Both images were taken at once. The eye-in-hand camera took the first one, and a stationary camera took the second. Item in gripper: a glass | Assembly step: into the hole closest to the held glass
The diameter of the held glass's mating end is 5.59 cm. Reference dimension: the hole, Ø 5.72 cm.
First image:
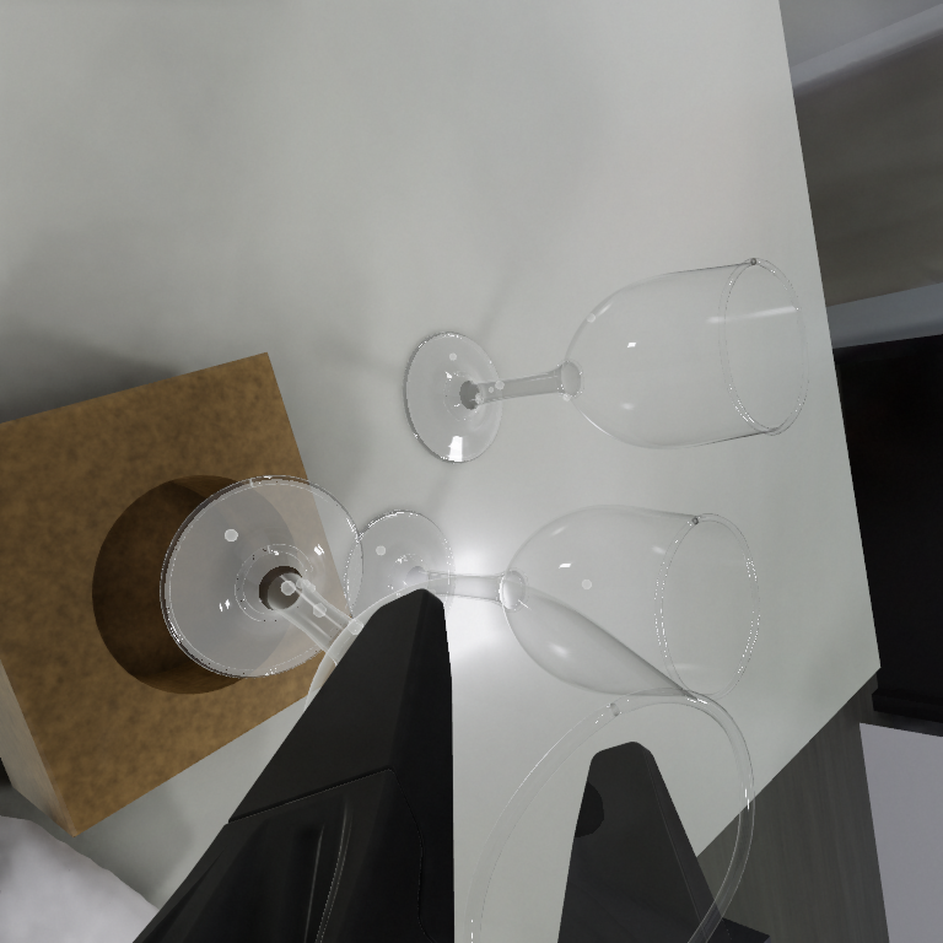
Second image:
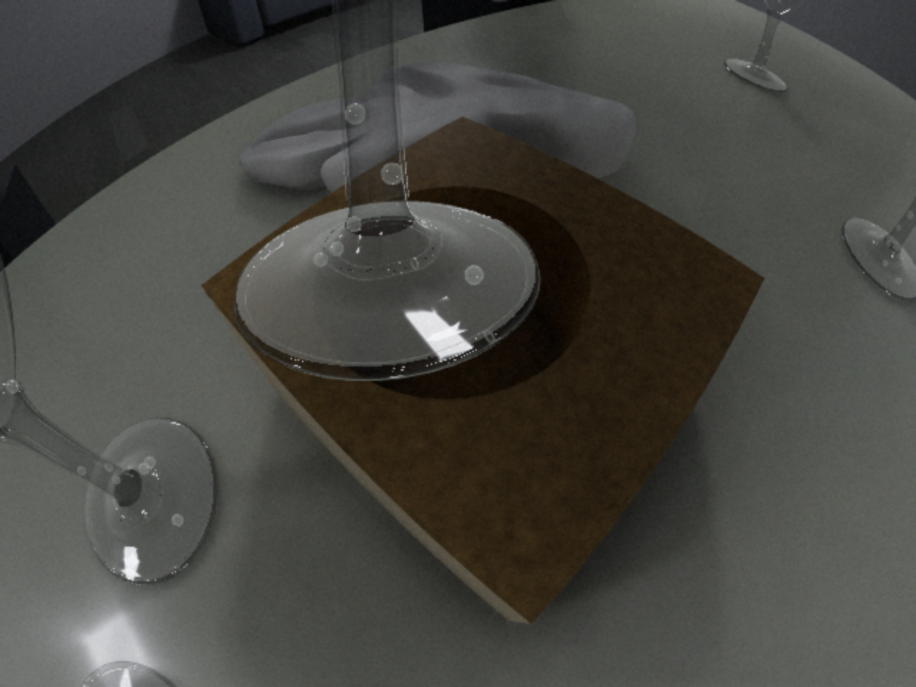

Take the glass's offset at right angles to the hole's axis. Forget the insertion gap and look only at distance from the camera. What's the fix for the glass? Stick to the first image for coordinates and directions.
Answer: Move it toward the camera.

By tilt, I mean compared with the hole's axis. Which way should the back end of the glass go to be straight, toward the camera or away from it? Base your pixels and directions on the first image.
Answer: Away from the camera, by 7°.

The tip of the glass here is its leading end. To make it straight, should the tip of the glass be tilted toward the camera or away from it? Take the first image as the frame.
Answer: The tip should be tilted 7° toward the camera.

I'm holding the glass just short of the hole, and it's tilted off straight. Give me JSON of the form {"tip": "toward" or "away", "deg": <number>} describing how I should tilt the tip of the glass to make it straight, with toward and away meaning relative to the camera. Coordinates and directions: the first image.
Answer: {"tip": "toward", "deg": 7}

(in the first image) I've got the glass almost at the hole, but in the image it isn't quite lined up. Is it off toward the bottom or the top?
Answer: top

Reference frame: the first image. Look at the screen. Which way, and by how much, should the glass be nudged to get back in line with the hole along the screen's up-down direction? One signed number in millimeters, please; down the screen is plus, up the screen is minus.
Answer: +4 mm

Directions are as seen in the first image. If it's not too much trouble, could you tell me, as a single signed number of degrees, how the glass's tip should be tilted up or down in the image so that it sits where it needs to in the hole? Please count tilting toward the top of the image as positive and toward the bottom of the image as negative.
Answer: -15°
